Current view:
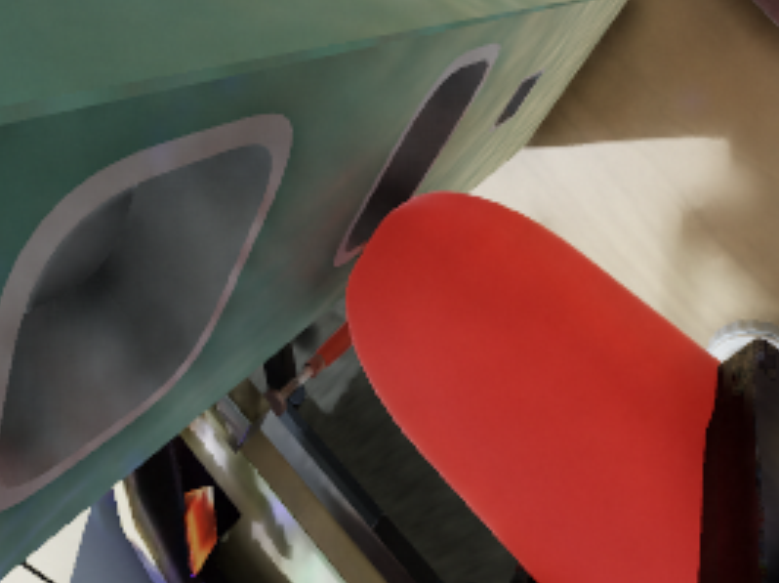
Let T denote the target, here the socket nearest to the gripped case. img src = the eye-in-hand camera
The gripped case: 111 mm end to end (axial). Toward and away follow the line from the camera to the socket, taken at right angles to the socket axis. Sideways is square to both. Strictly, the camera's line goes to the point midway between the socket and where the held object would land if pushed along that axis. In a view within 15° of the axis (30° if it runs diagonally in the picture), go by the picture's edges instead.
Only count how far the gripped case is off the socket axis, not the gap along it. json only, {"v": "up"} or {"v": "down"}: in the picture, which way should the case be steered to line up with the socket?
{"v": "up"}
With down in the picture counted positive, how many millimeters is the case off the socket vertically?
13.3 mm
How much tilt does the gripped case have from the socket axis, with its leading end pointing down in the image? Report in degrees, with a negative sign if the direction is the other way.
+0.8
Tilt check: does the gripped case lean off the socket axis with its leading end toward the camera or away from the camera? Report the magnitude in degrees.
Toward, 0.6°
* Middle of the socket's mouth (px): (415, 159)
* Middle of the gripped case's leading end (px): (376, 239)
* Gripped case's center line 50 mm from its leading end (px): (650, 496)
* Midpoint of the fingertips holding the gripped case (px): (696, 493)
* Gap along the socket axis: 0.0025 m
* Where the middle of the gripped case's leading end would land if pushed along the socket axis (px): (365, 228)
